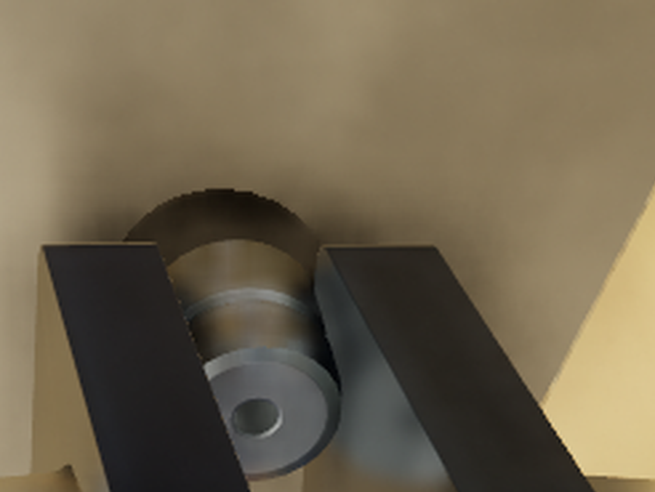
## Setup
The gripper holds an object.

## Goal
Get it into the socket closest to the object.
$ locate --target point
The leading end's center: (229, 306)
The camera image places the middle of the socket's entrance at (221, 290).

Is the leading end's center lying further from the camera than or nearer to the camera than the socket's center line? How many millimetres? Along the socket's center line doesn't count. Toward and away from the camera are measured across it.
0 mm
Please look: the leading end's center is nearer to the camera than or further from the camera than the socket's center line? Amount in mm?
0 mm
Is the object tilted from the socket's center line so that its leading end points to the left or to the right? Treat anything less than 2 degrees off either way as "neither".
left
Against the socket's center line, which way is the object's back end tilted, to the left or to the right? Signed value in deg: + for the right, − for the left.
8
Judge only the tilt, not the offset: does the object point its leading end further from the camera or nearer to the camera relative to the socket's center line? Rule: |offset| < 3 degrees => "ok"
nearer
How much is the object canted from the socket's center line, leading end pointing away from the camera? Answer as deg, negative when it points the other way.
-10
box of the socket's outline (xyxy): [109, 189, 334, 388]
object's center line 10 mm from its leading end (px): (254, 408)
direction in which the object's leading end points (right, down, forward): [-0.02, -0.52, 0.85]
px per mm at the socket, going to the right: 16.2
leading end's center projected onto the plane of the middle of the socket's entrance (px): (229, 286)
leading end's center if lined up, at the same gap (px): (221, 310)
